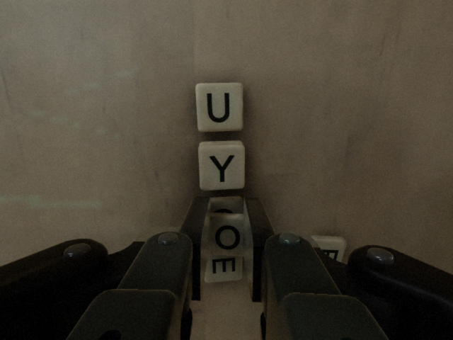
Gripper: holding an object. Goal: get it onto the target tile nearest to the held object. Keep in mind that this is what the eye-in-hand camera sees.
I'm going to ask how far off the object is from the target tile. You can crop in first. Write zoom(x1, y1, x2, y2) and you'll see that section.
zoom(150, 170, 260, 280)
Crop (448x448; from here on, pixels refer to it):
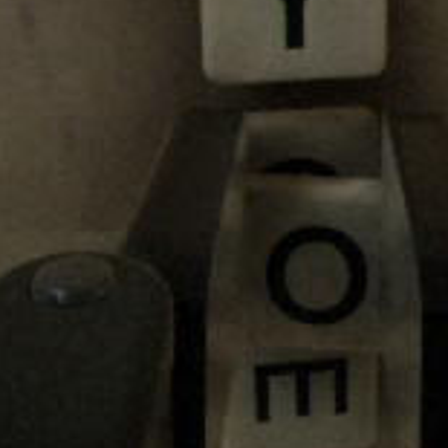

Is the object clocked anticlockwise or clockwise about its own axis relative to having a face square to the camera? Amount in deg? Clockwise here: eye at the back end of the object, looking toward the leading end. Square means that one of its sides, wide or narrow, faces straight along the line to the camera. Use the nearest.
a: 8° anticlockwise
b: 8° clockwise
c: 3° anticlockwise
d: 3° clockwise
c

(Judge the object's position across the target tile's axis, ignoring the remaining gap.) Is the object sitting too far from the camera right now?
Yes

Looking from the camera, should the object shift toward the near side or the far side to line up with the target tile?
Near side

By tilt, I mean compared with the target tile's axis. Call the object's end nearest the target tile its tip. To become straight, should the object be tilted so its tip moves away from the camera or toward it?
It should be tilted so its tip moves toward the camera.

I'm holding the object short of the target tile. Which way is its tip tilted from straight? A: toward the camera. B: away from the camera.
B

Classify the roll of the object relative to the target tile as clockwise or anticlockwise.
Clockwise

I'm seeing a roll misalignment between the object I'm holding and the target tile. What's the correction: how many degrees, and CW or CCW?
3° CCW

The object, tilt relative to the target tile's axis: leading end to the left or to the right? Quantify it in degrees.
9° right

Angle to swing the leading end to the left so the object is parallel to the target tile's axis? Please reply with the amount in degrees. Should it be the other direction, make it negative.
9
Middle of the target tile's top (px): (297, 202)
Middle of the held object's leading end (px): (316, 253)
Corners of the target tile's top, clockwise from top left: (207, 128), (381, 117), (381, 270), (215, 284)
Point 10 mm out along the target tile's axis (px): (307, 247)
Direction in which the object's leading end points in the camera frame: [0.05, -0.24, 0.97]
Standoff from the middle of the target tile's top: 3 mm
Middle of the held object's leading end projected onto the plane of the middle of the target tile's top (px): (312, 240)
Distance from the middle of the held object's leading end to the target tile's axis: 5 mm
